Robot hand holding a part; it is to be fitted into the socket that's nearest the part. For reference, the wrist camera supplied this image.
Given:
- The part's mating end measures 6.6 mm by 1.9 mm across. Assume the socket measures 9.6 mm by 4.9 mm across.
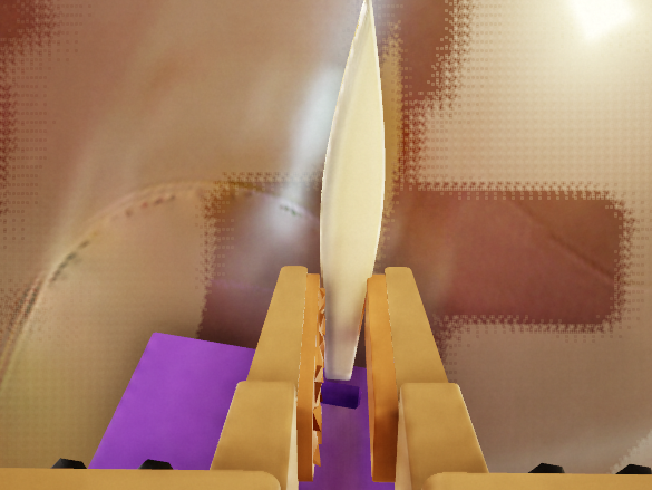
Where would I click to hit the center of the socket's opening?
(333, 393)

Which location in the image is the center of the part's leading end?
(337, 376)

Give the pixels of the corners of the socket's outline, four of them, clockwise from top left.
(310, 378), (362, 387), (358, 409), (304, 400)

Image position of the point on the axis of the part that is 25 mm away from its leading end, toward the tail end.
(347, 255)

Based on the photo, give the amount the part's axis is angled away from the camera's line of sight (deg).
50

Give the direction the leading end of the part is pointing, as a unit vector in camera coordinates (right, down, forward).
[-0.06, 0.87, 0.48]

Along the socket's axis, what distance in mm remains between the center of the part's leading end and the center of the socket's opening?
3 mm

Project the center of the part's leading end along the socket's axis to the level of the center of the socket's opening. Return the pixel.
(337, 386)

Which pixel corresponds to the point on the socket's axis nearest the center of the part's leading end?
(334, 383)

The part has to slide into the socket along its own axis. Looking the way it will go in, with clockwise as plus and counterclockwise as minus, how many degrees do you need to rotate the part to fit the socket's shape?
+9°

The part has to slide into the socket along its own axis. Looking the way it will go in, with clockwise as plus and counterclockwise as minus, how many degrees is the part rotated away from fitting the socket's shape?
-9°

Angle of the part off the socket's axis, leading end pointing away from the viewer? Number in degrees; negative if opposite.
-12

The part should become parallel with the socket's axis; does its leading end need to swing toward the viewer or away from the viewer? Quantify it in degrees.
12° away

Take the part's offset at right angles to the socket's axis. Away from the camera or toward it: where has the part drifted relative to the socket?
Away from it
